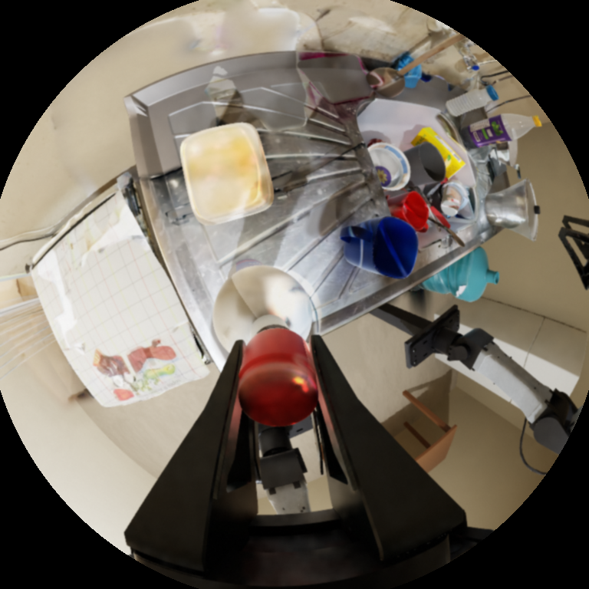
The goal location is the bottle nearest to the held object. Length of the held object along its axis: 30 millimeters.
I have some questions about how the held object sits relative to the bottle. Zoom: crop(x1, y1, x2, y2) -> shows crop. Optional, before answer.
crop(220, 290, 390, 460)
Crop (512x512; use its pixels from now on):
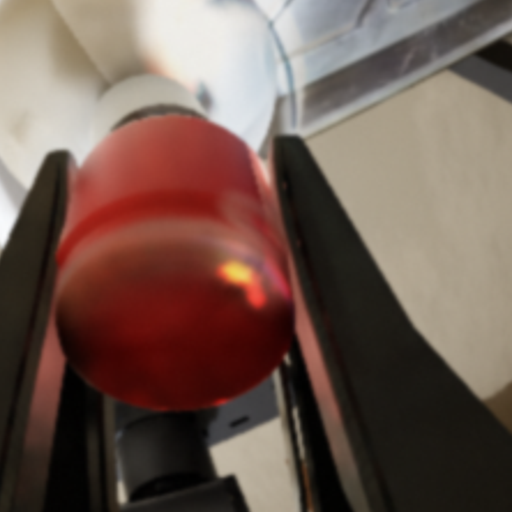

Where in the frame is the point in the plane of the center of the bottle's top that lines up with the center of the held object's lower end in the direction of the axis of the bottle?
(151, 147)

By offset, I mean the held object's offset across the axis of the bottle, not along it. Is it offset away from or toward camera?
Toward

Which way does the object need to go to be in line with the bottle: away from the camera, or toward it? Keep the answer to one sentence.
It needs to go away from the camera.

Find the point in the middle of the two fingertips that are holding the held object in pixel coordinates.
(169, 177)

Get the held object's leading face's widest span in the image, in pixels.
195 px

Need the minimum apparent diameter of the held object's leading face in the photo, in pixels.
166 px

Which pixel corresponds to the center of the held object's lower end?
(172, 200)

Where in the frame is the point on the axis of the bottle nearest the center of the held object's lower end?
(184, 219)

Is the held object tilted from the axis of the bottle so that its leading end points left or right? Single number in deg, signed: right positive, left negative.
10

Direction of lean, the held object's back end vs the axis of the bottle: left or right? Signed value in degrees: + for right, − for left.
-10

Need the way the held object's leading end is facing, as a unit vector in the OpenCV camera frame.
[-0.08, -0.24, 0.97]

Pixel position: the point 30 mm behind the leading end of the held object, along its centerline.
(176, 344)

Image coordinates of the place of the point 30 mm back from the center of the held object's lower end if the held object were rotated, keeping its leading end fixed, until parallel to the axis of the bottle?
(229, 335)

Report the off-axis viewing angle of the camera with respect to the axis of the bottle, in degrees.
28°
